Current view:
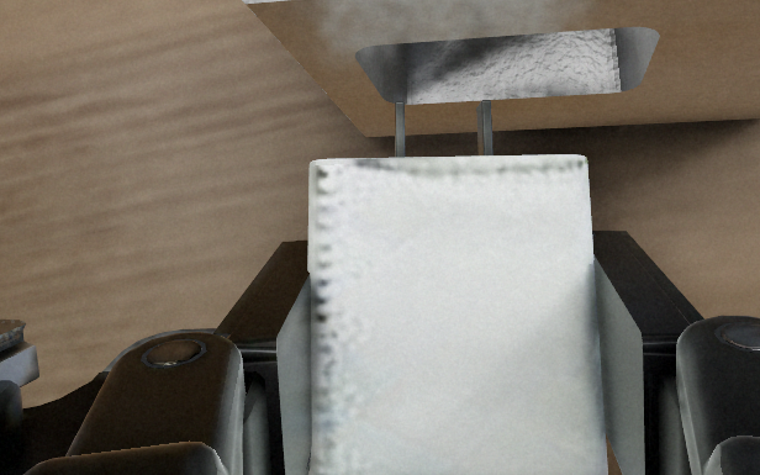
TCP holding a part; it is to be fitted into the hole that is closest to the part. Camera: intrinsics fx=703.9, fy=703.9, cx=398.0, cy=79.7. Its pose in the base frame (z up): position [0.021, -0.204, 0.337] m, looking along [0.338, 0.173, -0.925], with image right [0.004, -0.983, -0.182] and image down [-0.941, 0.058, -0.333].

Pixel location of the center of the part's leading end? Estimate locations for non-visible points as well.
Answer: [441, 103]
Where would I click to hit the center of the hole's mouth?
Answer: [504, 71]
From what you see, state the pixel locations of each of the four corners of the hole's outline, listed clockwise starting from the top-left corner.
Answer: [347, 47], [664, 24], [638, 91], [387, 105]
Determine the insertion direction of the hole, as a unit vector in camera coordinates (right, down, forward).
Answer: [0.00, -0.94, 0.34]
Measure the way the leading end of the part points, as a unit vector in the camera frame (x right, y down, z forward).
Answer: [-0.02, -0.98, 0.21]
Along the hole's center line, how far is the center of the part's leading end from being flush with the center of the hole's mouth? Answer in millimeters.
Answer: 4.9 mm
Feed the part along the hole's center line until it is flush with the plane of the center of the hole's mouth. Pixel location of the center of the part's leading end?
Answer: [440, 73]
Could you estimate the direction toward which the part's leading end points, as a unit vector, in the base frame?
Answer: [0.99, 0.00, 0.13]
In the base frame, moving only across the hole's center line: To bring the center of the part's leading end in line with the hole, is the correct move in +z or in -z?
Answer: -z
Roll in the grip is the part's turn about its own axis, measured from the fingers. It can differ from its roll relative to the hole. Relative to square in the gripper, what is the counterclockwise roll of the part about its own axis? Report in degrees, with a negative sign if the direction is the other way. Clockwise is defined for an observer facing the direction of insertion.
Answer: -5
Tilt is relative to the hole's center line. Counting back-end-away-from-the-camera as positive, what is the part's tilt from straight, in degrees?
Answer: 8 degrees
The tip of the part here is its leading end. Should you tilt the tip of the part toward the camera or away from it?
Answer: away
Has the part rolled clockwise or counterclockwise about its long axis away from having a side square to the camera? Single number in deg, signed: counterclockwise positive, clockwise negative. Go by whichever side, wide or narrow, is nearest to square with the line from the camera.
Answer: -5
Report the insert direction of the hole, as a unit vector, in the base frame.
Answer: [1.00, 0.00, 0.00]
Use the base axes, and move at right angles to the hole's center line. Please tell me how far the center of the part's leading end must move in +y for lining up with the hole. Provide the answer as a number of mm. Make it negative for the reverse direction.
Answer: -9.6
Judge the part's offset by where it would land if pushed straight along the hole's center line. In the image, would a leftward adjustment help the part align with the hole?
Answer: No
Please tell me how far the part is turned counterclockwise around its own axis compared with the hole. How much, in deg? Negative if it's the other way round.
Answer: -12
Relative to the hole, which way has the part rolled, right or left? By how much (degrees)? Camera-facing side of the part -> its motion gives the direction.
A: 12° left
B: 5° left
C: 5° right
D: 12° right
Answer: D
